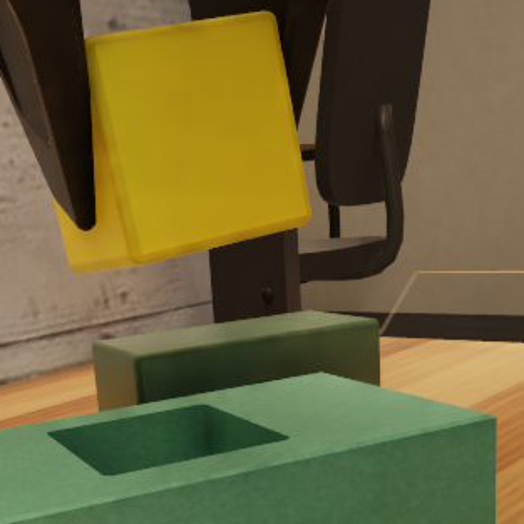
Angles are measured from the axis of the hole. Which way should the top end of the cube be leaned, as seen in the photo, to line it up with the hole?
Right
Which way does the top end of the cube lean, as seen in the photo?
Left
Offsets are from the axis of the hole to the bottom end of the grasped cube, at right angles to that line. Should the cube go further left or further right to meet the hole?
left
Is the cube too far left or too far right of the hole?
right
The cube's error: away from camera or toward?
Toward the camera.
